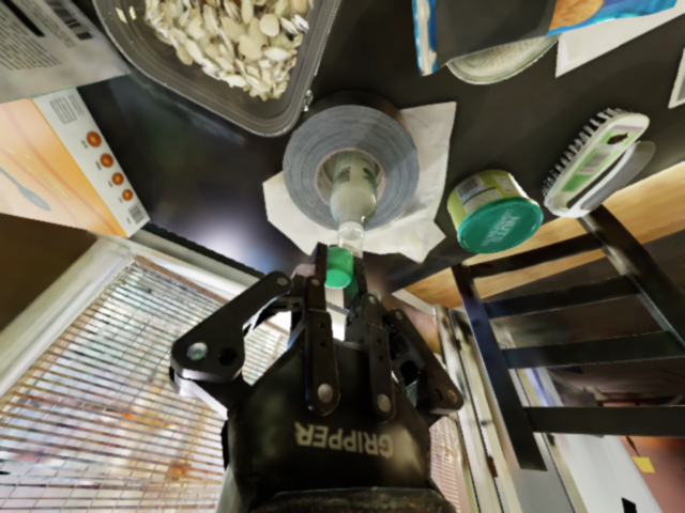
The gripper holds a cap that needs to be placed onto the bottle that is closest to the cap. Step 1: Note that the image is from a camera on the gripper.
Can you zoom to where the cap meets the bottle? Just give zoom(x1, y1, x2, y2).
zoom(280, 210, 390, 320)
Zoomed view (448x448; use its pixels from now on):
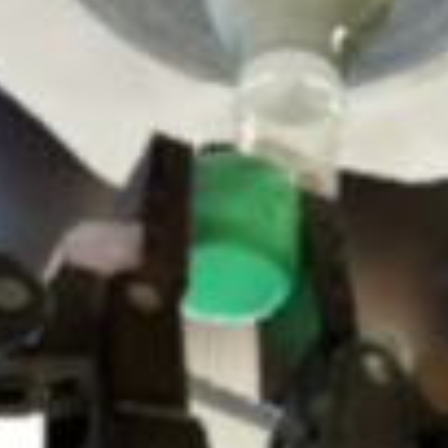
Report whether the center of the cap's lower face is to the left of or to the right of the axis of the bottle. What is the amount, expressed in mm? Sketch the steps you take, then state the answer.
Leading end at [231, 194], bottle at [283, 194]
Gap along the axis ≈ 4.5 mm
Pushed straight on, it lands at [233, 176]
Its miss has a component of 51.1 px to the left
Scale that way ≈ 5.17 px/mm
Offset = 51.1 / 5.17 = 9.9 mm
Answer: Left, 9.9 mm
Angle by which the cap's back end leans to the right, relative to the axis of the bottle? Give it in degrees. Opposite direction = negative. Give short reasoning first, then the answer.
Leading end at [231, 194]
20 mm back along its center line: [222, 282]
If it were straight, that would be at [222, 282]
The difference has a component of 0.2 px to the left
At about 5.74 px/mm, that's 0.2 / 5.74 = 0.0 mm
Its back end leans asin(0.0 / 20) = 0° that way
Answer: 0
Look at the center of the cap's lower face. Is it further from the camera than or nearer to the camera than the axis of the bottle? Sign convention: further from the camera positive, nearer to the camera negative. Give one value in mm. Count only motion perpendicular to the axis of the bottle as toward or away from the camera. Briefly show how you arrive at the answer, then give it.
Leading end at [231, 194], bottle at [283, 194]
Gap along the axis ≈ 4.5 mm
Pushed straight on, it lands at [233, 176]
Its miss has a component of 13.4 px nearer to the camera
Scale that way ≈ 3.3 px/mm
Offset = 13.4 / 3.3 = 4.1 mm
Answer: -4.1
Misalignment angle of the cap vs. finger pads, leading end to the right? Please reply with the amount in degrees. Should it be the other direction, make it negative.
0
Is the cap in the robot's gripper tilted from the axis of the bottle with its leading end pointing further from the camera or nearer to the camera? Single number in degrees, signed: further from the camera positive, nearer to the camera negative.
0
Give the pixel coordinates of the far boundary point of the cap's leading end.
[229, 234]
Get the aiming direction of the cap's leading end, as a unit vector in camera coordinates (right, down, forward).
[0.07, -0.77, 0.64]
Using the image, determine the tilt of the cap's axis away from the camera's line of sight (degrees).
51 deg
